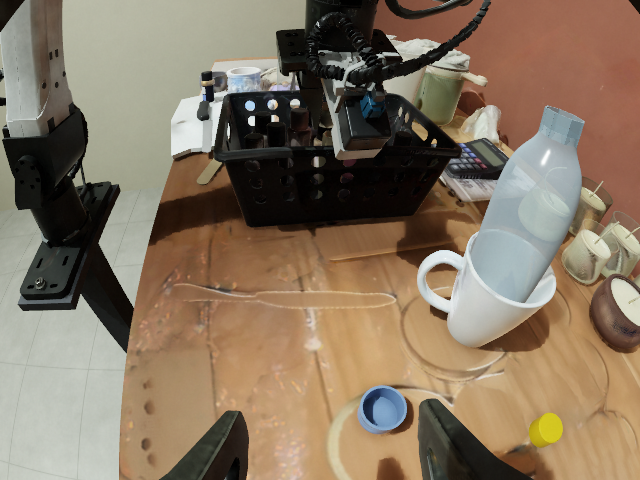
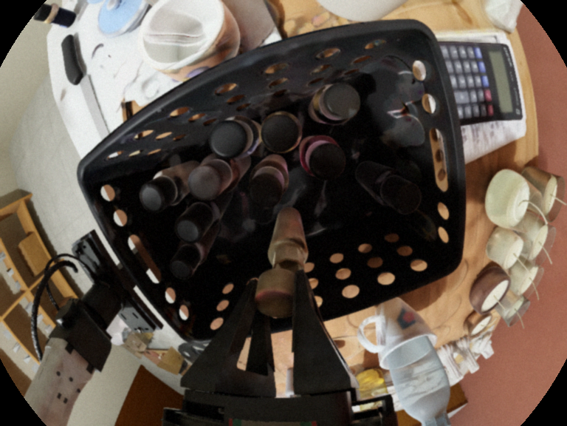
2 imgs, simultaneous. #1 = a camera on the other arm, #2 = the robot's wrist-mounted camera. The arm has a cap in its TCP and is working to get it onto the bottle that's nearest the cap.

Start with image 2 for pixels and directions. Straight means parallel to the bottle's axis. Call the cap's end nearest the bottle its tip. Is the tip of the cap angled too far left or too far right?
Too far right
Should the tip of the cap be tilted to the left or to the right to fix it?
The tip should be tilted to the left.
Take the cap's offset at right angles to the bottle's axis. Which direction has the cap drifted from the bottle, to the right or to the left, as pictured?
It has drifted to the left.
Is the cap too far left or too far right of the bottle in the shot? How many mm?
Left, 5.5 mm
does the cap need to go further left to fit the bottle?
no
